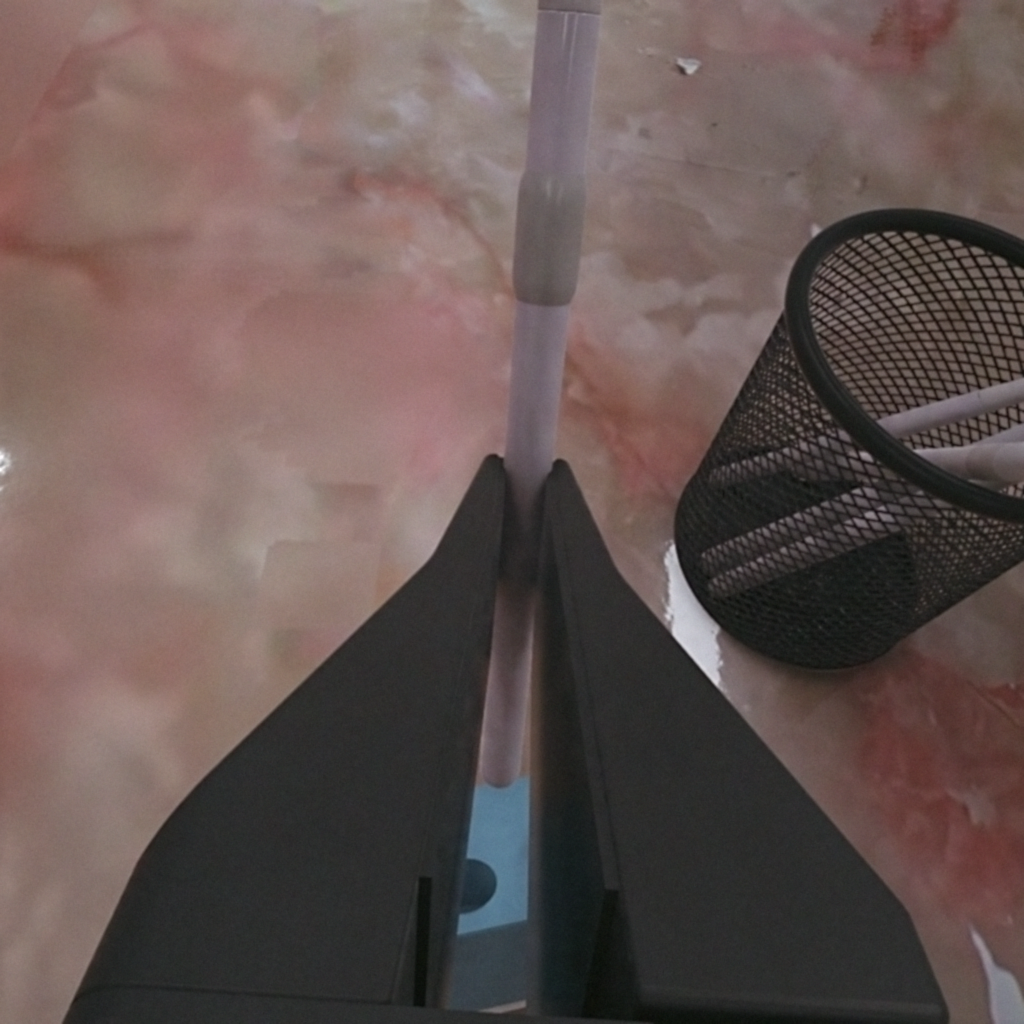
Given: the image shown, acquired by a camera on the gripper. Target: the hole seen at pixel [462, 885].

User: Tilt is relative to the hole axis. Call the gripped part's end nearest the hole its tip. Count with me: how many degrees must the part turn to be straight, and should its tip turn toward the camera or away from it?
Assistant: 2 degrees, toward the camera.
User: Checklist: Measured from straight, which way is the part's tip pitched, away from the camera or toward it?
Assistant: The tip is pitched 2° away from the camera.
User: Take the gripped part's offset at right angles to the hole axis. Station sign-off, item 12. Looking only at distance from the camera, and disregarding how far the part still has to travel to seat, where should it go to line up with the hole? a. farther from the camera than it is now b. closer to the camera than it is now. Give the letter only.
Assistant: b
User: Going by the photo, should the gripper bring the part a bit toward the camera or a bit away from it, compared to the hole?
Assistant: A bit toward the camera, 3.1 mm.
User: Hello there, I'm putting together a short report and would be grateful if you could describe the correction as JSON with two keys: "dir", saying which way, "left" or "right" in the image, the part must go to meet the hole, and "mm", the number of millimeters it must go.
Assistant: {"dir": "left", "mm": 8.2}
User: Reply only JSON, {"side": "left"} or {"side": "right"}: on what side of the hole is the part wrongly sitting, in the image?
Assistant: {"side": "right"}
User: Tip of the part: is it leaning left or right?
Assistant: Left.
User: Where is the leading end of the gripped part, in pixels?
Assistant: (498, 783)
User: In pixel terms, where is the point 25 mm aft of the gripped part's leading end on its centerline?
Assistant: (510, 656)
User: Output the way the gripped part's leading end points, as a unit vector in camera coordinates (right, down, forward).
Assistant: [-0.08, 0.89, 0.44]
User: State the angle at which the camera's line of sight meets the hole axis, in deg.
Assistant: 43
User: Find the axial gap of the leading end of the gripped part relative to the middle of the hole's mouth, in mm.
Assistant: 17.5
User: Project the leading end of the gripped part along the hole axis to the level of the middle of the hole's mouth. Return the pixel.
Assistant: (508, 862)
